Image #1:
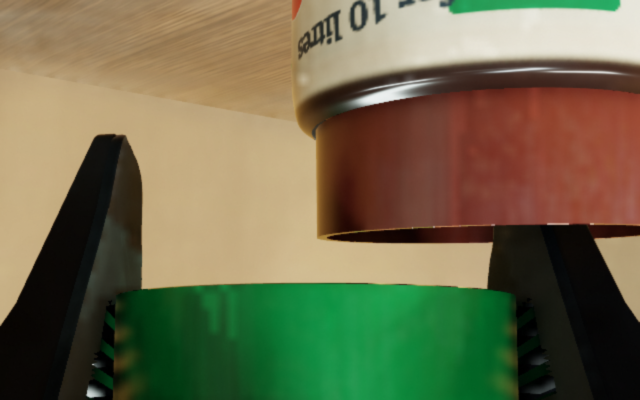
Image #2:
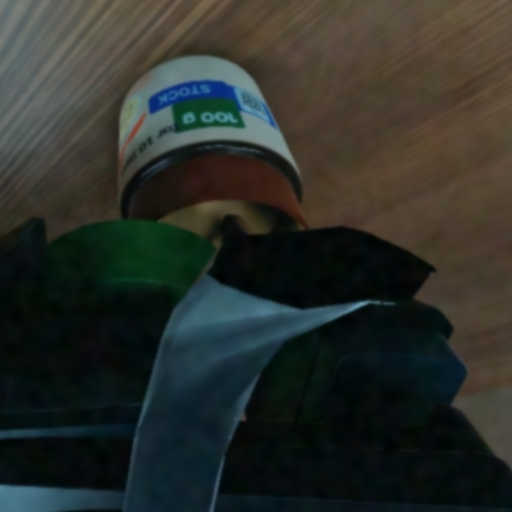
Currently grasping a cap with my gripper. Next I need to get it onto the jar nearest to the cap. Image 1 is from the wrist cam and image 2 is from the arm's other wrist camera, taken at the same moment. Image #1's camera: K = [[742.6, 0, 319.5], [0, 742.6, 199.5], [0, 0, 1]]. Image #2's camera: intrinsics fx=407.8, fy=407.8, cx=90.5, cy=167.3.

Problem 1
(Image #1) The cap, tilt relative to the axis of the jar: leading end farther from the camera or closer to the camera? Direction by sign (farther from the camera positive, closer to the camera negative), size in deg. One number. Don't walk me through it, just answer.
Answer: 5
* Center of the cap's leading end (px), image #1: (316, 298)
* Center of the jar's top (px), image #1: (489, 235)
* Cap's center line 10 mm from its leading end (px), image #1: (316, 357)
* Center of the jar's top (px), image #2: (217, 255)
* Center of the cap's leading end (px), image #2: (130, 290)
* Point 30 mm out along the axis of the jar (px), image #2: (236, 344)
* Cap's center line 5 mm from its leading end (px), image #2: (130, 303)
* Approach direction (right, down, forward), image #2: [0.05, -0.68, 0.73]
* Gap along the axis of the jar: 10.3 mm
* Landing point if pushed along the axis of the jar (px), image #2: (130, 264)
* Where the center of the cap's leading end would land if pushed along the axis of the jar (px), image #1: (315, 238)
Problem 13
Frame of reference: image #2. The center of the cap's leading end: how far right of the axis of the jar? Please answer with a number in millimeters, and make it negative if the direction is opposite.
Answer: -29.9
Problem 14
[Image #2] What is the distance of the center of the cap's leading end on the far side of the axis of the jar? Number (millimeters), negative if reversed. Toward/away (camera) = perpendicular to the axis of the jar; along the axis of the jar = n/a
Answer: 1.1
